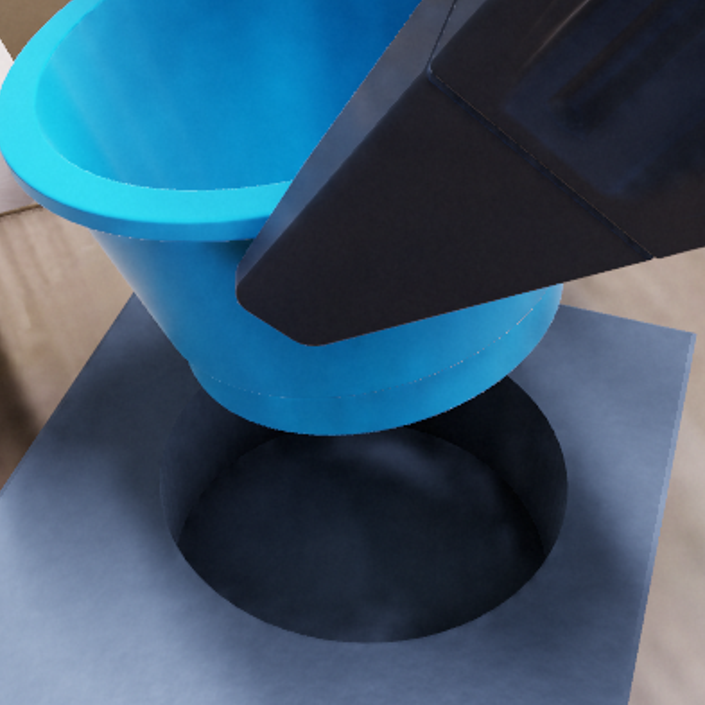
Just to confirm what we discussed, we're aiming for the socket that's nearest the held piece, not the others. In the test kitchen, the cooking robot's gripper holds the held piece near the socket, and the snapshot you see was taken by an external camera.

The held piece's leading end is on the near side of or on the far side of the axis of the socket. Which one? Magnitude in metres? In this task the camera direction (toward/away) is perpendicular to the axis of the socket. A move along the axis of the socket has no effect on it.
far side, 0.0059 m

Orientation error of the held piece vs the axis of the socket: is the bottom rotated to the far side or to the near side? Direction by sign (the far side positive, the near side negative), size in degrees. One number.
-2.0

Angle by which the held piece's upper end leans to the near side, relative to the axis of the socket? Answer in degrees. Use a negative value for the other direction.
-2.0
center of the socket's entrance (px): x=363, y=467
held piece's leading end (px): x=369, y=295
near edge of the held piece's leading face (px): x=363, y=434
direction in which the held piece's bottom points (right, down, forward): [0.22, 0.70, 0.68]
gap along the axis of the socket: 0.0309 m
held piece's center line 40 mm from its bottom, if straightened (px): x=377, y=42
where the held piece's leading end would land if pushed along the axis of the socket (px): x=364, y=439
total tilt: 13.2°
